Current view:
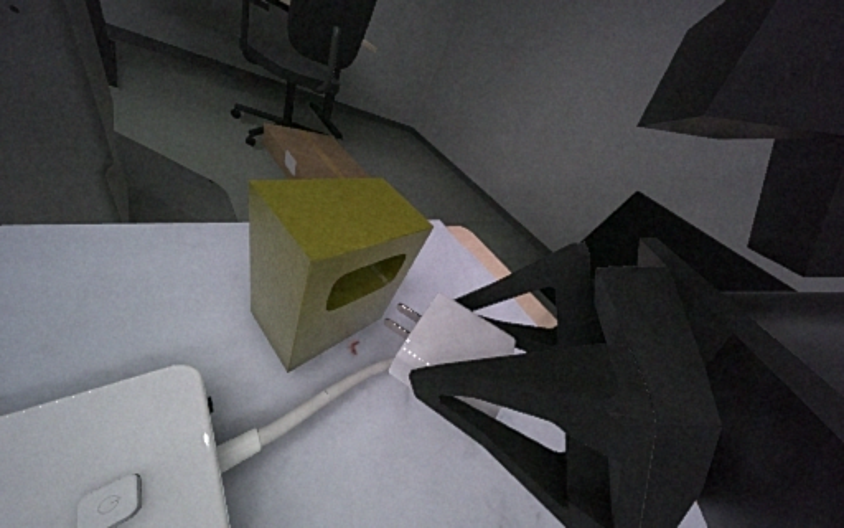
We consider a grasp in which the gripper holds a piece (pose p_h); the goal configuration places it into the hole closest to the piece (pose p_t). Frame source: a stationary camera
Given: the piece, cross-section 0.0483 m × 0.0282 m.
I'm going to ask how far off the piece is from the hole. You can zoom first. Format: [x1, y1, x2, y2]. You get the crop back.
[290, 230, 510, 450]
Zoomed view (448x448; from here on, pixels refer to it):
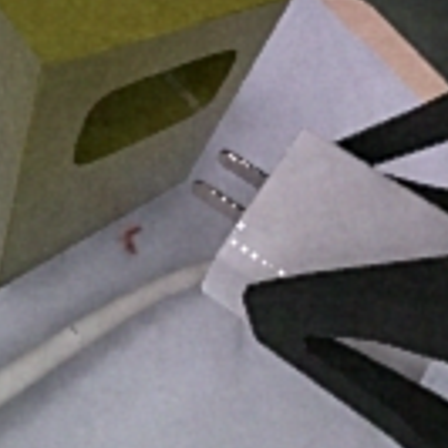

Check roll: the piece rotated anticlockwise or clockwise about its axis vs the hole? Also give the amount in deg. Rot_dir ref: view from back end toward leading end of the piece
Anticlockwise, 6 degrees

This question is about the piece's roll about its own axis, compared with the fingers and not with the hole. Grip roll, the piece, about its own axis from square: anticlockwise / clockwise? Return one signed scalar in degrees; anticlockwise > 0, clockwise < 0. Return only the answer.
8

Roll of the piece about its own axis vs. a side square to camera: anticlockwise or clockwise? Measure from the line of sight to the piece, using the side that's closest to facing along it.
Clockwise

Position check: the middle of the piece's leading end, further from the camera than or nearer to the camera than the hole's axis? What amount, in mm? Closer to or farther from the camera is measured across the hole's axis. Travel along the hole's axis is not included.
Can't tell exactly from this view: probably between 6.0 mm nearer and 5.0 mm further. I'd look again from closer, or from another side.

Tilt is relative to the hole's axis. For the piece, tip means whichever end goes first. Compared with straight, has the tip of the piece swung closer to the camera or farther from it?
closer

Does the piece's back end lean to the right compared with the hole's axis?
Yes

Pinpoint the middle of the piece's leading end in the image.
(206, 168)

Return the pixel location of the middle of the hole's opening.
(162, 104)

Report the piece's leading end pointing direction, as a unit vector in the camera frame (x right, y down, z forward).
[-0.84, -0.51, 0.16]

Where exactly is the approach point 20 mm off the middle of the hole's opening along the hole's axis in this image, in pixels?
(207, 157)

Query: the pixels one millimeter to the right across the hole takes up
3.7

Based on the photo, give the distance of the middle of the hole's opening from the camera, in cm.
14.2 cm

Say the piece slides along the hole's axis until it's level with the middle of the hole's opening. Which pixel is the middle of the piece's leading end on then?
(158, 112)

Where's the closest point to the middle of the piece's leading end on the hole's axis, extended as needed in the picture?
(210, 160)

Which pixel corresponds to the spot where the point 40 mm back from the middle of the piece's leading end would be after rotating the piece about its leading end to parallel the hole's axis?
(308, 289)

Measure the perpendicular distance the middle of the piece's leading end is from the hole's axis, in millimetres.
3.9 mm
